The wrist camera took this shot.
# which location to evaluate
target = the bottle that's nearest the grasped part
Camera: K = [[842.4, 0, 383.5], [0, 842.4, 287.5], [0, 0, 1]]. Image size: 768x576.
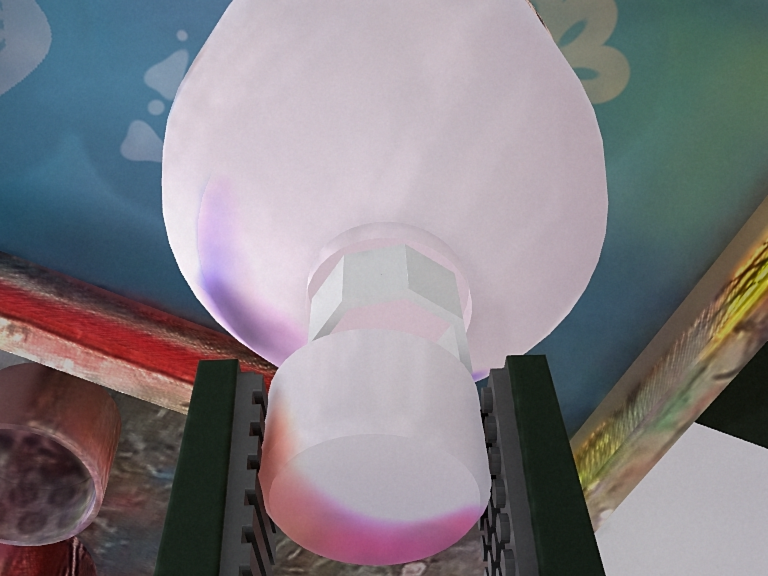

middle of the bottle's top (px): [391, 359]
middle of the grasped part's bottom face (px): [374, 406]
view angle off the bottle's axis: 36°
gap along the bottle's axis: 5.2 mm
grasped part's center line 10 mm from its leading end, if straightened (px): [375, 459]
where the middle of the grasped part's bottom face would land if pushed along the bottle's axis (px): [373, 382]
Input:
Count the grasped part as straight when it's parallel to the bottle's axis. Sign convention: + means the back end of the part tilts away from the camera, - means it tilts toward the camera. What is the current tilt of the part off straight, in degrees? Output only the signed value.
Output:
+6
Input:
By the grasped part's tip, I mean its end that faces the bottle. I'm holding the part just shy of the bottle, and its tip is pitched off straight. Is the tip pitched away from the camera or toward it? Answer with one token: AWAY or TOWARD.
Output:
TOWARD
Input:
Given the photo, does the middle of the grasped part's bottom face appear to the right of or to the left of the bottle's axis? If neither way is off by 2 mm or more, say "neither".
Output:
left
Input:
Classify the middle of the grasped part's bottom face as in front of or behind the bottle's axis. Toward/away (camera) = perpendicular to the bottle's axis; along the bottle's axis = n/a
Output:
behind
